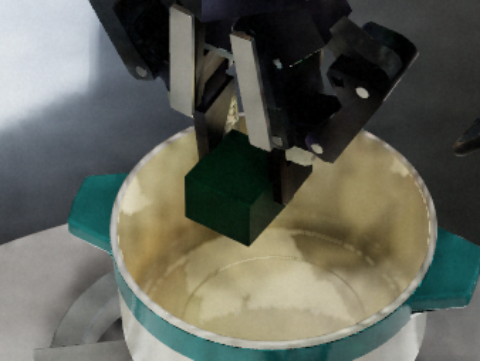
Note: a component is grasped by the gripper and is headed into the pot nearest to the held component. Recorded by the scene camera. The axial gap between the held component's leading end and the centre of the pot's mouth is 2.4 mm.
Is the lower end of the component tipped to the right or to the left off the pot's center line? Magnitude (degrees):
1° left
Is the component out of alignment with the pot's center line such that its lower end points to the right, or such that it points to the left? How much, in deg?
1° left
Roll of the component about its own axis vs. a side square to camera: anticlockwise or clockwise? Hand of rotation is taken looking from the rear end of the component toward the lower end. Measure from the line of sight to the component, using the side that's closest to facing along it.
Clockwise
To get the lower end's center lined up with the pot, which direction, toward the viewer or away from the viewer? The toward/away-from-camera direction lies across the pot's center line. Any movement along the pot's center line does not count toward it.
Toward
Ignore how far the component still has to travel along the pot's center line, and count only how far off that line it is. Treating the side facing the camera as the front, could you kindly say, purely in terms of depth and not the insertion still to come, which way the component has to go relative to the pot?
Toward the front
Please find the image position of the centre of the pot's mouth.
[273, 222]
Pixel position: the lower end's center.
[239, 207]
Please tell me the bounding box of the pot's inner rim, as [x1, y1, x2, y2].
[116, 113, 431, 339]
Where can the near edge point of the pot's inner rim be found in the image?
[275, 340]
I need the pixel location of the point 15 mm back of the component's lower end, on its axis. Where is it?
[239, 179]
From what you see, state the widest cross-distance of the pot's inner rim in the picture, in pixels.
315
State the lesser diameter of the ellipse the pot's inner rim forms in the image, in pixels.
225
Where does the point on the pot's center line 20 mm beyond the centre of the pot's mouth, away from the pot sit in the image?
[273, 185]
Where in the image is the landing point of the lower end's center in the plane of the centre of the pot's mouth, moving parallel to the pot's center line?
[239, 211]
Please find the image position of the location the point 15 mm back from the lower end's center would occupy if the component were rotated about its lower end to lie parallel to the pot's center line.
[239, 179]
